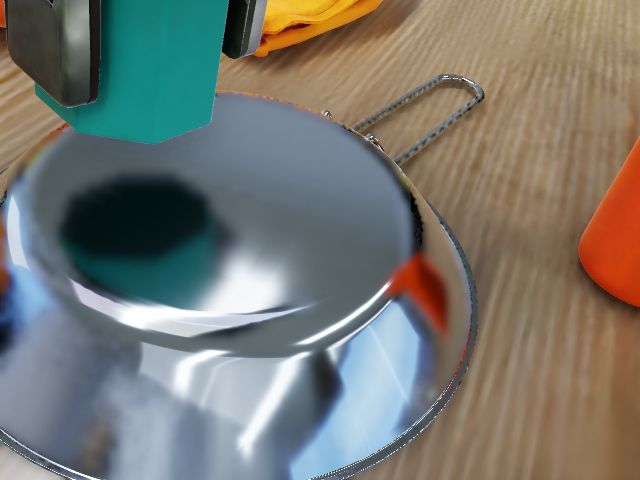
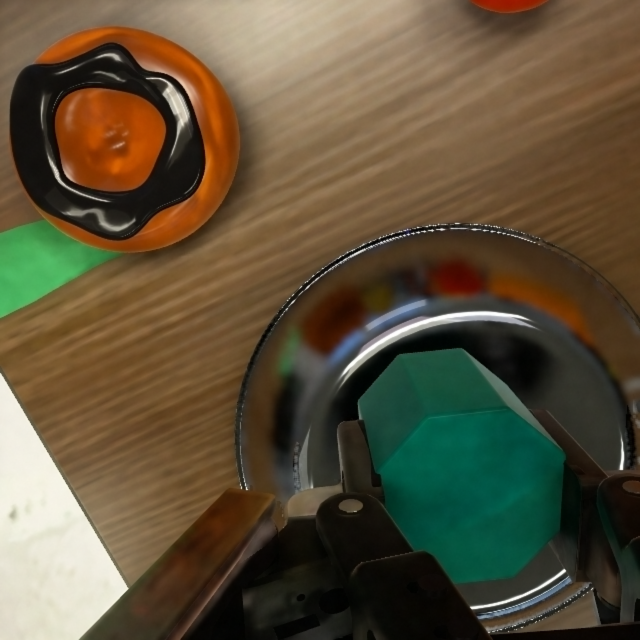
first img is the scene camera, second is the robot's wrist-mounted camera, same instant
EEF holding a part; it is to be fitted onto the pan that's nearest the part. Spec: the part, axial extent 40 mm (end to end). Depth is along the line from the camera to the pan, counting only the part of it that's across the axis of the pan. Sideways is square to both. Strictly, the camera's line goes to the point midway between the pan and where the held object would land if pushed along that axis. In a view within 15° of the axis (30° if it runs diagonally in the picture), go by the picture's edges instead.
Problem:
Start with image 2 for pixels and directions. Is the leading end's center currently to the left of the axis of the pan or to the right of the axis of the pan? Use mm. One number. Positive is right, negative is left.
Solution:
-1
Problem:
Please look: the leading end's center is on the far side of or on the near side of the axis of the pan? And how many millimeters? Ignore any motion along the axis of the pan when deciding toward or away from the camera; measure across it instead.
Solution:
Near side, 24 mm
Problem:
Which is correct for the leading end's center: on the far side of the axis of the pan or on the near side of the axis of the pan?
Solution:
Near side
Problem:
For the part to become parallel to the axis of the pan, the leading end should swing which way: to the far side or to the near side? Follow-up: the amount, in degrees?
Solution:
Far side, 5°
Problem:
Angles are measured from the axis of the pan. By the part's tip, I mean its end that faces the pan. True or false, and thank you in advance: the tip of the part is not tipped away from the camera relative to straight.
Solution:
True
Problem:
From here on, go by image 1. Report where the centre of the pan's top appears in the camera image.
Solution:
(223, 188)
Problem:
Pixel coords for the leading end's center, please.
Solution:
(130, 92)
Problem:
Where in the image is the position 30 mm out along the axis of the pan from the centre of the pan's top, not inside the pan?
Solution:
(230, 74)
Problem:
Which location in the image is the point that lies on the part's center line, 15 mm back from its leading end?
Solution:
(133, 31)
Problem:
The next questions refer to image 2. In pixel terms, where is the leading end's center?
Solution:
(433, 421)
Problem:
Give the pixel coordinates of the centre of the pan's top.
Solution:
(462, 475)
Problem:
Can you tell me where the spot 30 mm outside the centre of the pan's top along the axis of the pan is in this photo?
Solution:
(484, 525)
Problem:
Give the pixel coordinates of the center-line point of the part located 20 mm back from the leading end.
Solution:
(450, 456)
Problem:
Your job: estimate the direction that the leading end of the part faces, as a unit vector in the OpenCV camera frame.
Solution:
[-0.03, -0.25, 0.97]
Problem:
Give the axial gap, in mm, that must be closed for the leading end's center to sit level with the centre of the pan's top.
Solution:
17 mm
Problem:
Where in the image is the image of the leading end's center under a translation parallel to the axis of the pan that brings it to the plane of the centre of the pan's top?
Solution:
(425, 400)
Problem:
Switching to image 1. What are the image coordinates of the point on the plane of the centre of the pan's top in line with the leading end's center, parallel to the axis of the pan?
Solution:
(133, 155)
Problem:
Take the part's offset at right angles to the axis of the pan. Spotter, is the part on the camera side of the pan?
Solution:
No
